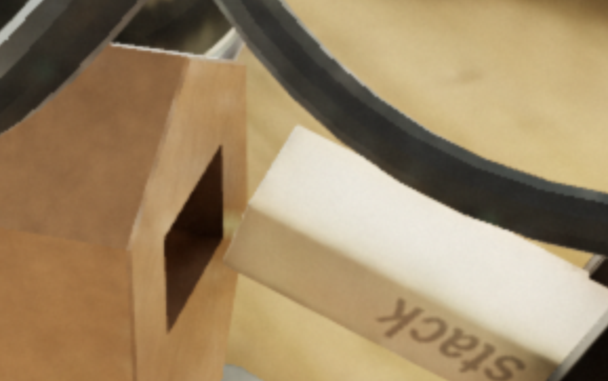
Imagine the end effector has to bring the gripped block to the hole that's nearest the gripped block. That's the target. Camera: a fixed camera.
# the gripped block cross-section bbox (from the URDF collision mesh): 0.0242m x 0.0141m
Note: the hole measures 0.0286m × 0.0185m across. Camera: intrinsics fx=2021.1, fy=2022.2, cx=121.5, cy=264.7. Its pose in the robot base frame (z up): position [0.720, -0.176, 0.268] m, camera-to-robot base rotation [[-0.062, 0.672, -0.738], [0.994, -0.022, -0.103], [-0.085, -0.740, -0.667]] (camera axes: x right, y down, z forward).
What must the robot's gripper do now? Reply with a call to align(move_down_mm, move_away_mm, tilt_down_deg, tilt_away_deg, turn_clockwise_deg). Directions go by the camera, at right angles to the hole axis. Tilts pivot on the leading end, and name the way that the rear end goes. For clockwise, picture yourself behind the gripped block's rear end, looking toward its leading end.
align(8.7, -12.2, -18, -11, 3)

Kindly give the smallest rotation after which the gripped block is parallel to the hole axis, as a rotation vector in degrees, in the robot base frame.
[19, -6, 4]

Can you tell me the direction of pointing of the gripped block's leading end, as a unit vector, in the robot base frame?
[-0.33, -0.88, 0.35]
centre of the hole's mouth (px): (195, 237)
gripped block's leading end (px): (259, 193)
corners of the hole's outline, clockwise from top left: (222, 142), (223, 237), (167, 336), (163, 238)
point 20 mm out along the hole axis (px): (317, 258)
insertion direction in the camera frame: [-0.94, -0.17, 0.30]
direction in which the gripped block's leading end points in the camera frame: [-0.88, -0.46, 0.10]
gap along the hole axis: 6.0 mm
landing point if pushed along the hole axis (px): (224, 187)
